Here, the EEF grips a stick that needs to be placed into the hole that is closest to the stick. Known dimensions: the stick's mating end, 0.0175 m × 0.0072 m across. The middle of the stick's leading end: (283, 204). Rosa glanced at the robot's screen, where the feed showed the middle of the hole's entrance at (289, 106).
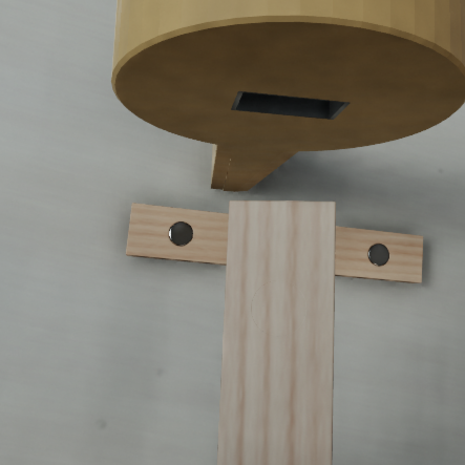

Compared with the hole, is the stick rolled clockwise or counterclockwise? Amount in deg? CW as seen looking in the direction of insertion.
counterclockwise, 18 deg
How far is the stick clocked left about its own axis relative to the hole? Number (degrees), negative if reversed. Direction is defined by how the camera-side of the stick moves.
18
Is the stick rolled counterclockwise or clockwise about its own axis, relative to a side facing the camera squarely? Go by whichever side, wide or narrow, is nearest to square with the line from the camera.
counterclockwise
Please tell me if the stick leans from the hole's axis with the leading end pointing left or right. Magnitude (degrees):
right, 1 deg
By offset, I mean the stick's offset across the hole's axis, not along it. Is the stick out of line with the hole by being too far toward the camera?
Yes
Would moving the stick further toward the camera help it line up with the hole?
No
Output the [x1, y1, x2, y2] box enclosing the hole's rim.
[235, 92, 345, 118]
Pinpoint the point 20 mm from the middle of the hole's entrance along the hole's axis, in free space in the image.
(287, 205)
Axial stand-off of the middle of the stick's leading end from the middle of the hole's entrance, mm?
22 mm
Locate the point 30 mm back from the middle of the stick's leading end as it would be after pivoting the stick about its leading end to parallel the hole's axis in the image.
(279, 387)
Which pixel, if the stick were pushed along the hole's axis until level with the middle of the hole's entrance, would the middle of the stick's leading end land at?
(286, 79)
